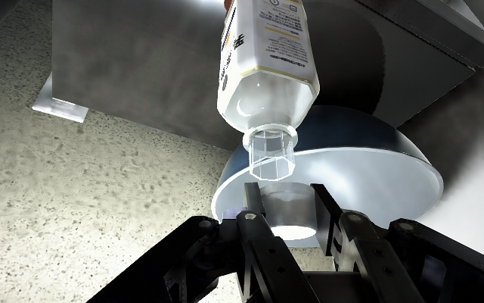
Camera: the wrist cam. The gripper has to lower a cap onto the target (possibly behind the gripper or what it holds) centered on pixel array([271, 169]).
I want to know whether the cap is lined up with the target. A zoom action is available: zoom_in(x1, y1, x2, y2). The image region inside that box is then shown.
zoom_in(200, 150, 330, 280)
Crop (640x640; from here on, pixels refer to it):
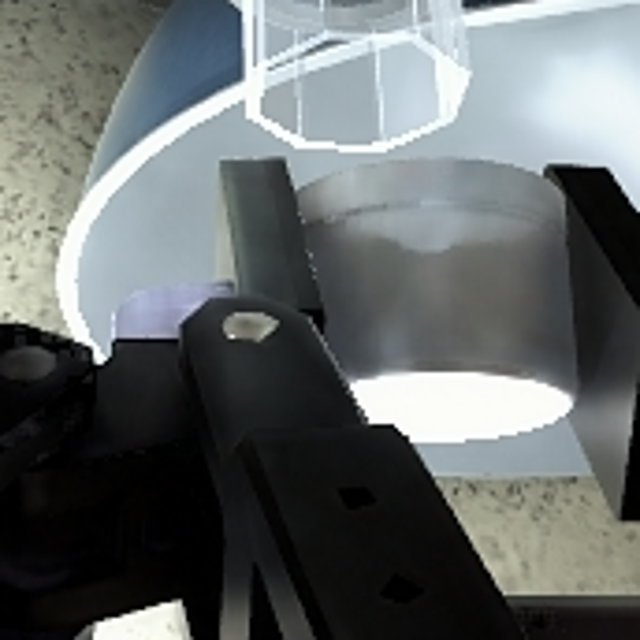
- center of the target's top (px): (355, 95)
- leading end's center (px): (418, 213)
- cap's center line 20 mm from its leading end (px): (431, 395)
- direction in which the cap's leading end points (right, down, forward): [0.00, -0.87, 0.49]
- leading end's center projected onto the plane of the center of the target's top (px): (408, 100)
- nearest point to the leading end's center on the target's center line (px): (362, 208)
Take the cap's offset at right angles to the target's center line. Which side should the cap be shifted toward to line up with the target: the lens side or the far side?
the lens side
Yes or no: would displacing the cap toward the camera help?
Yes
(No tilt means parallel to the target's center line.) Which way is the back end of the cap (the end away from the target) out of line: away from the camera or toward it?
Away from the camera
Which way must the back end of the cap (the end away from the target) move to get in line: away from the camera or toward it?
Toward it
